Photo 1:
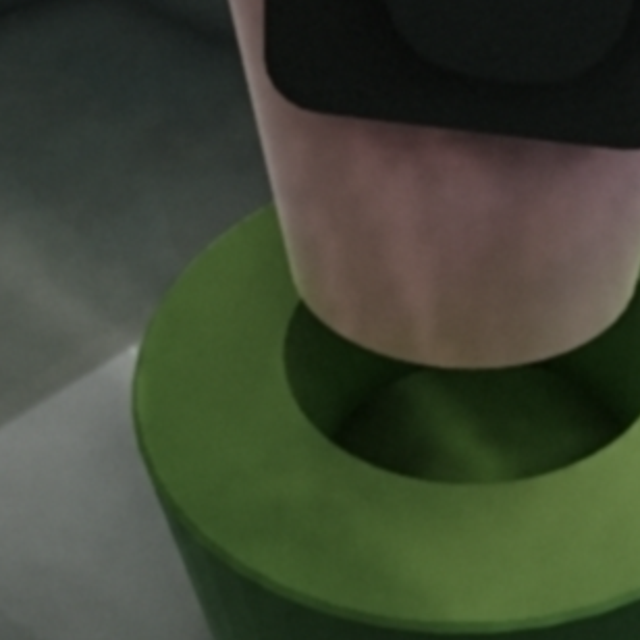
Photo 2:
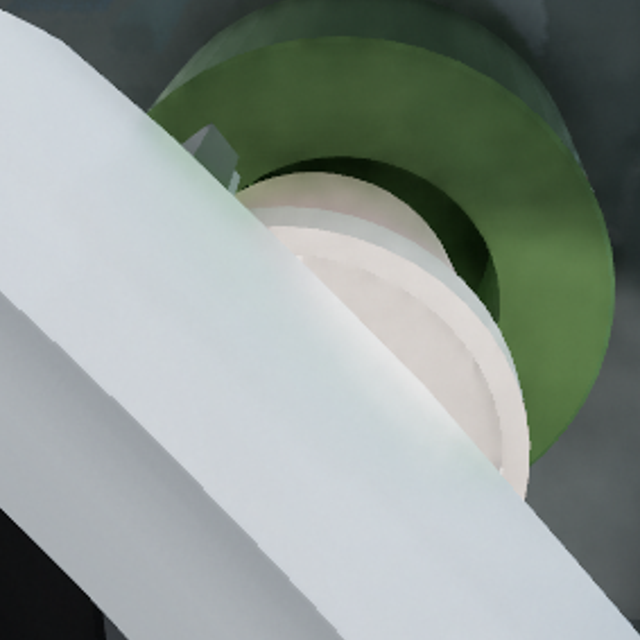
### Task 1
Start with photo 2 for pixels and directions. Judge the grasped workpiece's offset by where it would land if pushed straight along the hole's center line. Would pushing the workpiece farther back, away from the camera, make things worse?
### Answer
No
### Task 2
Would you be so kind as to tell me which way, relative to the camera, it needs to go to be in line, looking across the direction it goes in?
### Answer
Away from the camera
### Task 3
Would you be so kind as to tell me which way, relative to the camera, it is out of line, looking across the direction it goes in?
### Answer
Toward the camera
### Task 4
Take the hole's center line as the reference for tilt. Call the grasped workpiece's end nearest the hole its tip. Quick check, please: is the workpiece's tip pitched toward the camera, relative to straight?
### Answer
No
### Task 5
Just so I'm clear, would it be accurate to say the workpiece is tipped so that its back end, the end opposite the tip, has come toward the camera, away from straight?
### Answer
Yes
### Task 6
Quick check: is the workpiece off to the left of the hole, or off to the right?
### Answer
It's off to the left.
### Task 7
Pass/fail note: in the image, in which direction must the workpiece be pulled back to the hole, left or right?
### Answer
Right
